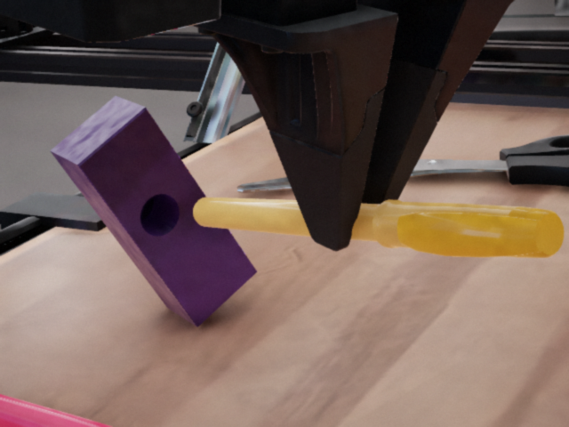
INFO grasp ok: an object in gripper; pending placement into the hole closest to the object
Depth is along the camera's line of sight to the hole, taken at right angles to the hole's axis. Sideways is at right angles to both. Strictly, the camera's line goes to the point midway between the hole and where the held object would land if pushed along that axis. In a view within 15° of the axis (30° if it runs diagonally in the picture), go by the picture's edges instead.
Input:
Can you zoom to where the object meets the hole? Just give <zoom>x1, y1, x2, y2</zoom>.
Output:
<zoom>110, 110, 280, 280</zoom>
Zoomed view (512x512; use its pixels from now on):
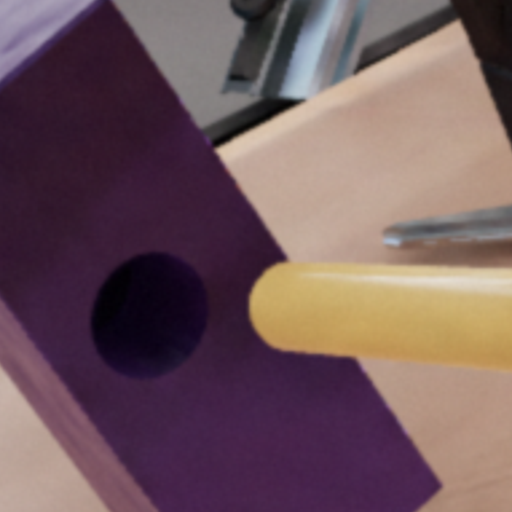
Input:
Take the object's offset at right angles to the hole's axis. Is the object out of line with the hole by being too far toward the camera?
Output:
No
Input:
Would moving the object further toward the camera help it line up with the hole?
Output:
Yes
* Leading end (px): (279, 305)
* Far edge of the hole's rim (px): (200, 340)
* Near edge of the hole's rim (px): (98, 290)
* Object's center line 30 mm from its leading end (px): (461, 317)
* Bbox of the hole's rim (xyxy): [90, 252, 208, 379]
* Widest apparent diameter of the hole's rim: 132 px
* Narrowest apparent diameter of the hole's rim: 113 px
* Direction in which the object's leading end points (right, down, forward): [-0.63, -0.04, 0.78]
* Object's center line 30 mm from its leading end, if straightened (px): (431, 378)
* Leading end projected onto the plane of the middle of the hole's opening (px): (193, 263)
